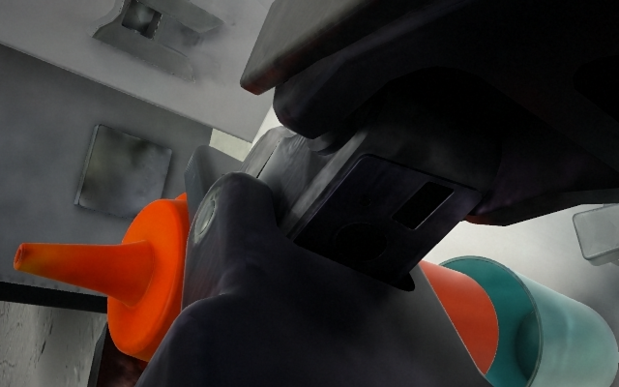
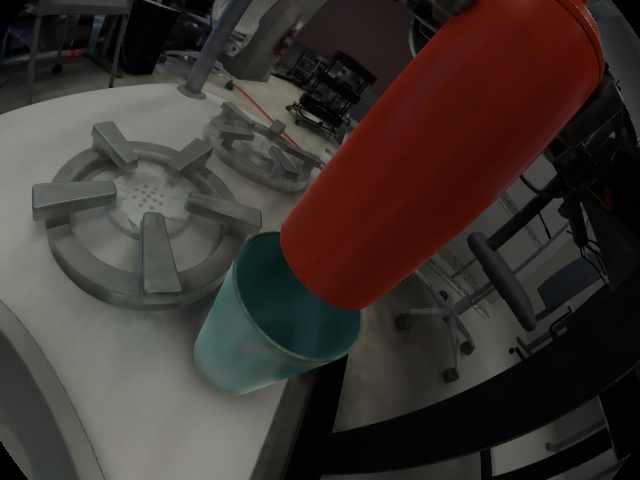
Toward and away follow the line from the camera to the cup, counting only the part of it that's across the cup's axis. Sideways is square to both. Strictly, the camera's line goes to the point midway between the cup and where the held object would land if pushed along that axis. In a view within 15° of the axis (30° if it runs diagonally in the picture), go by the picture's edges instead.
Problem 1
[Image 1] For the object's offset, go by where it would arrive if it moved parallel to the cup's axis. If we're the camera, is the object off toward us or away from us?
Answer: toward us
